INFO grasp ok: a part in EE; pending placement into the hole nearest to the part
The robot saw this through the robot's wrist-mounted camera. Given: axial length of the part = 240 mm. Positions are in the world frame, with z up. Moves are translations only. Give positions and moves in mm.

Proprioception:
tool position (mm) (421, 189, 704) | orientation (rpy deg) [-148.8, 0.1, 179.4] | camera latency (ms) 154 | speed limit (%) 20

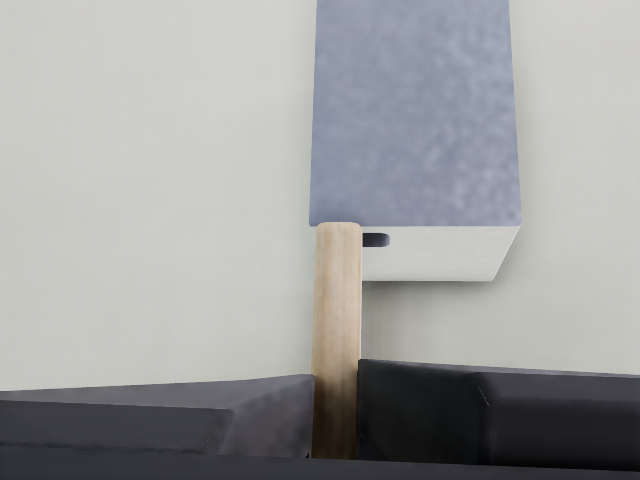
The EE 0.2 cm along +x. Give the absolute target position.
(423, 189, 704)
